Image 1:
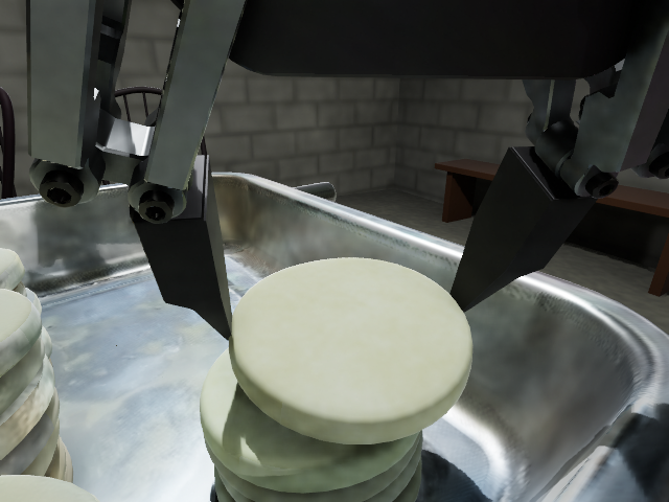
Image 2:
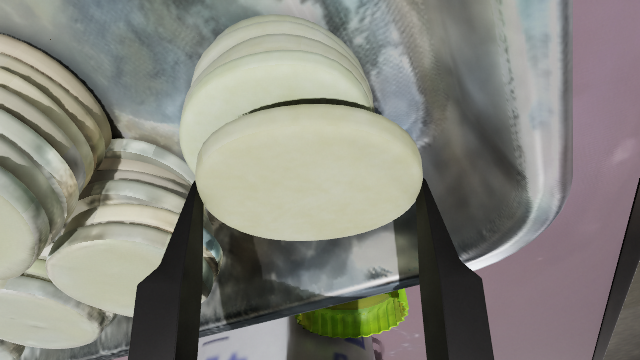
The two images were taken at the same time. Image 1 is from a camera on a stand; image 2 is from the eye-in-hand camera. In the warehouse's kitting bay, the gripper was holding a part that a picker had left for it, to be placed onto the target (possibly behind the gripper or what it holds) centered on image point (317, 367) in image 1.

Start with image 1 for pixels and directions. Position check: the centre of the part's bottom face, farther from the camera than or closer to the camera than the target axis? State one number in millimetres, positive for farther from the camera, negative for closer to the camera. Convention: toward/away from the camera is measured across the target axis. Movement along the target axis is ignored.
2

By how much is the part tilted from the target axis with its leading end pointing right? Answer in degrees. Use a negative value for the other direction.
-3

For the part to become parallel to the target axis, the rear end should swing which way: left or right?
Left

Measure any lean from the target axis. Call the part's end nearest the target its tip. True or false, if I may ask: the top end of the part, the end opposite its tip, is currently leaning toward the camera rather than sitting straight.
True

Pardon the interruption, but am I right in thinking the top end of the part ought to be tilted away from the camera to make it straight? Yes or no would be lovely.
Yes
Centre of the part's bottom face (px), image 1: [349, 336]
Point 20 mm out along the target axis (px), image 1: [315, 317]
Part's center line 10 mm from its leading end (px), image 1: [351, 313]
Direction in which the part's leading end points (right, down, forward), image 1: [-0.05, 0.84, 0.54]
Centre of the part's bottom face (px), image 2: [310, 175]
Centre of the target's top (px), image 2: [281, 153]
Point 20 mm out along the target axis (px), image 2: [277, 192]
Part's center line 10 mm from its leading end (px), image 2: [310, 199]
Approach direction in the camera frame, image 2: [-0.02, -0.71, 0.70]
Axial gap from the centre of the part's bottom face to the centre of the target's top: 11 mm
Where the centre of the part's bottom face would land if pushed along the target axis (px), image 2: [310, 154]
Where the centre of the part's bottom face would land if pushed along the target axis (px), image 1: [348, 364]

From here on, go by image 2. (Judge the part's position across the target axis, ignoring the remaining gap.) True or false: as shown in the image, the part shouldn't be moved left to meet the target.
False

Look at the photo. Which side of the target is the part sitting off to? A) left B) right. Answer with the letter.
B

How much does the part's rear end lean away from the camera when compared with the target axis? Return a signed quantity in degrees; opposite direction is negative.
10

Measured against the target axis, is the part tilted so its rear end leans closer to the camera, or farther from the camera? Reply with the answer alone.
Farther
